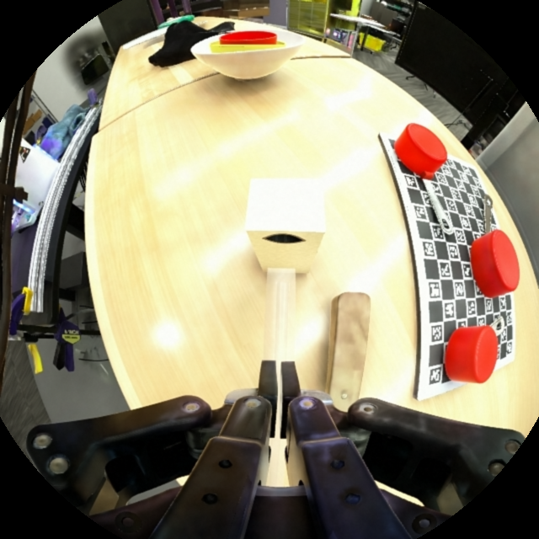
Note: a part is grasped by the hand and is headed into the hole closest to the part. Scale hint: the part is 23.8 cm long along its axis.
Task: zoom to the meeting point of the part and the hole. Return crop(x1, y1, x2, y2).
crop(190, 200, 350, 360)
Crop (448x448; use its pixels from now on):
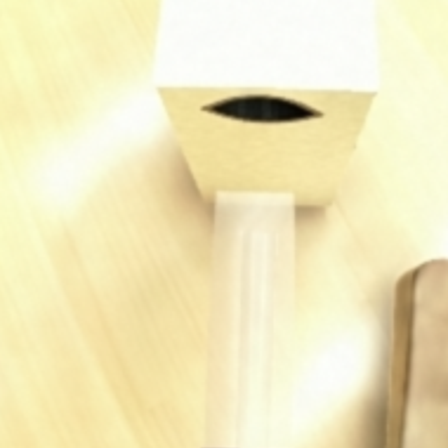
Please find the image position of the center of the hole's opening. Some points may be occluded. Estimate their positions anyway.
[262, 109]
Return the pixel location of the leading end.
[255, 192]
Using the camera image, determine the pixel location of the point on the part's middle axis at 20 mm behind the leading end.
[252, 305]
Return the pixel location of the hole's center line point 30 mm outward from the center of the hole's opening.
[256, 284]
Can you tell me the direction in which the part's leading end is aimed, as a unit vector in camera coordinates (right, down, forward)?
[0.02, -1.00, 0.01]
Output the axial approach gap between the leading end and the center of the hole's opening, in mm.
13.1
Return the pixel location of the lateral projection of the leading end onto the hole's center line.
[260, 183]
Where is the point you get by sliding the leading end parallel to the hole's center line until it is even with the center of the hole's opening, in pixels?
[257, 122]
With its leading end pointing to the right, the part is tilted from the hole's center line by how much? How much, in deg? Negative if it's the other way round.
-1
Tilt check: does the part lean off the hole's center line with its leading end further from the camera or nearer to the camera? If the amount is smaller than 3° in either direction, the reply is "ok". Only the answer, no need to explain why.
nearer
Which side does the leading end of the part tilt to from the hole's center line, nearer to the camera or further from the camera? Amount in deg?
14° nearer
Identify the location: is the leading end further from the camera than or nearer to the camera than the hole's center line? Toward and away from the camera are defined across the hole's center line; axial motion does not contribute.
further
